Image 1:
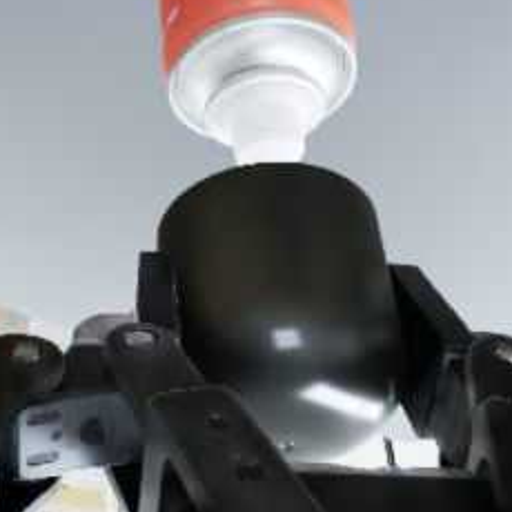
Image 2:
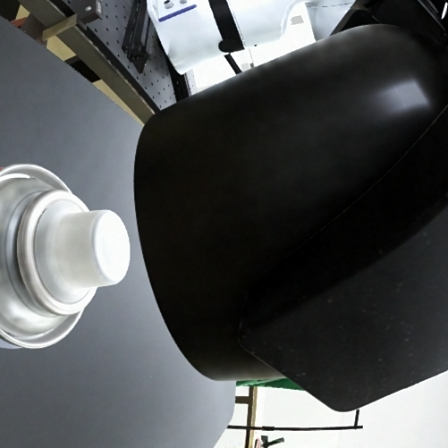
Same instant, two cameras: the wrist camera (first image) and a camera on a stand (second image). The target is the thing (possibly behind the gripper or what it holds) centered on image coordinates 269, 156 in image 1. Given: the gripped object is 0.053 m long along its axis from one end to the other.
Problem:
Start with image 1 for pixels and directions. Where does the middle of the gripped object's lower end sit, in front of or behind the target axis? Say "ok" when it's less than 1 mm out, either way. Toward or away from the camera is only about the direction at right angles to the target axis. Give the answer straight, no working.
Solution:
In front

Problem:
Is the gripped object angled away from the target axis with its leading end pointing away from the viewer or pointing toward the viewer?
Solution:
Away

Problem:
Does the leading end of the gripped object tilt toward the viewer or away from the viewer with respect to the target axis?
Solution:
Away

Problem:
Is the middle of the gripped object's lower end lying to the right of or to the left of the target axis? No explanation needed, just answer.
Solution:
Left

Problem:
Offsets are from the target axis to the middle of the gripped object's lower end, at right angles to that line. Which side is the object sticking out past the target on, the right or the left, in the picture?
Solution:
left

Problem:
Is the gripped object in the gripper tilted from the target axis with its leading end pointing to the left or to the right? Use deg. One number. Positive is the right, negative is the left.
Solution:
1
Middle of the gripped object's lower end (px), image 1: (265, 239)
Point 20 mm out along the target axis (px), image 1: (278, 224)
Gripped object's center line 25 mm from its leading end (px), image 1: (274, 326)
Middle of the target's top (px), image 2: (114, 246)
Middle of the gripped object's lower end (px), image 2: (217, 239)
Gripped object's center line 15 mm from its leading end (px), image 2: (291, 220)
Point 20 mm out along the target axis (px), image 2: (197, 237)
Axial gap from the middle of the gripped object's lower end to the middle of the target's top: 25 mm
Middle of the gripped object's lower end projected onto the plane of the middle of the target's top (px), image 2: (104, 251)
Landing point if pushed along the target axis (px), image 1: (254, 152)
